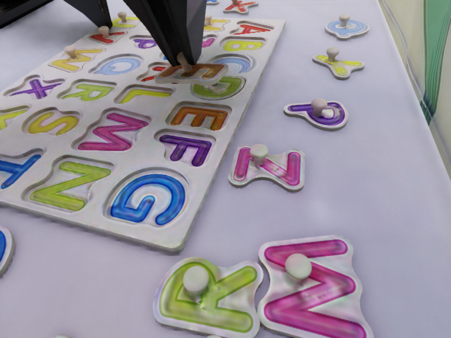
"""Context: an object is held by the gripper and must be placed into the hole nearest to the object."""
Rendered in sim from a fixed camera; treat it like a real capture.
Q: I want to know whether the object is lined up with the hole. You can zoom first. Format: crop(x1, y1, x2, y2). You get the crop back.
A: crop(120, 40, 270, 190)
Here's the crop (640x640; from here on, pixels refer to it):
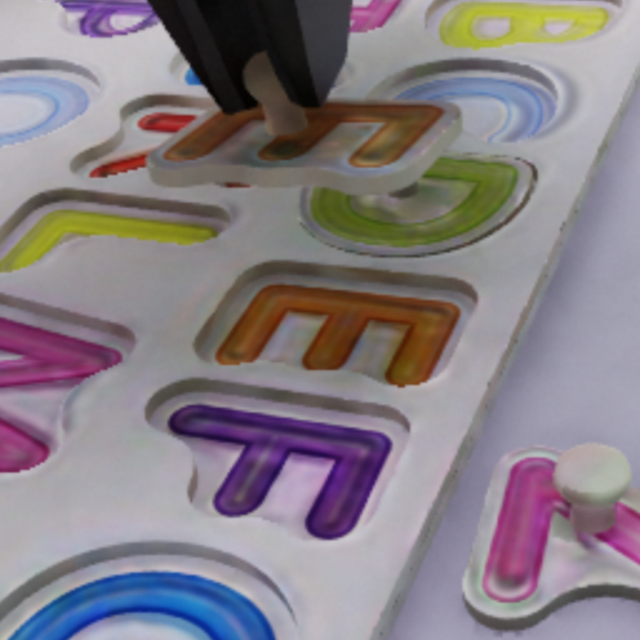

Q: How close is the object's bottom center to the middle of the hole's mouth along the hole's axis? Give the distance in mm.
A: 31.4 mm

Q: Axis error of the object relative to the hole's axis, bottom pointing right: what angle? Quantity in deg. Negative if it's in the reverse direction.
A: +1

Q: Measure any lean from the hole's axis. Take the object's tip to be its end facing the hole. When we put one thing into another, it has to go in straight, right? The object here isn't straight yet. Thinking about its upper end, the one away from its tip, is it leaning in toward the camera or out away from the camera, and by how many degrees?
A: Out away from the camera, 8 degrees.

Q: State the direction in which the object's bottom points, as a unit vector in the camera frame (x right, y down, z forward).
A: [0.11, 0.78, 0.62]

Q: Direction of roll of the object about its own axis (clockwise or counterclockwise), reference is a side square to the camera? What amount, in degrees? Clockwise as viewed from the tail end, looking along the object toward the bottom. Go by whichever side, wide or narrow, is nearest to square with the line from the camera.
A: Clockwise, 29°

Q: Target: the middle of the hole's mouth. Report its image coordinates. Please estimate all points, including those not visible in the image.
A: (336, 318)

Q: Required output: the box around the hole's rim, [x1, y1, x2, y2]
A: [195, 260, 478, 386]

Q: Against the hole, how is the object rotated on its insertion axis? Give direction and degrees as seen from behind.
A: Clockwise 4°

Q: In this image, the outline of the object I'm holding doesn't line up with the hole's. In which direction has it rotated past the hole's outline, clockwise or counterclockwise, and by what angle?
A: Clockwise, 4°.

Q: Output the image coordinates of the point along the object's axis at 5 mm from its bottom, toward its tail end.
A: (302, 120)

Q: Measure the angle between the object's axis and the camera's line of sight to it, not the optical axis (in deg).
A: 70°

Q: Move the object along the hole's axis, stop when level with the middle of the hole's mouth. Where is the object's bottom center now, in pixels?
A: (336, 318)

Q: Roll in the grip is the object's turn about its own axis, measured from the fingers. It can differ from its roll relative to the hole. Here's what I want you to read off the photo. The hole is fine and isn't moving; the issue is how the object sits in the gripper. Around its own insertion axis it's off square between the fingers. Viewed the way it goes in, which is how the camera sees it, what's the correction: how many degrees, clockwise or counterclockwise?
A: 2 degrees clockwise

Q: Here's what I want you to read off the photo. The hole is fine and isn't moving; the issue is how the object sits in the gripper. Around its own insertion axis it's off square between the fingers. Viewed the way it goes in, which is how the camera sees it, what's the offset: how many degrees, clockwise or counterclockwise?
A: 2 degrees counterclockwise

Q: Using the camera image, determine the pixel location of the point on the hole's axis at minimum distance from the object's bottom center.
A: (308, 152)

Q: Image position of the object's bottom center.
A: (307, 152)
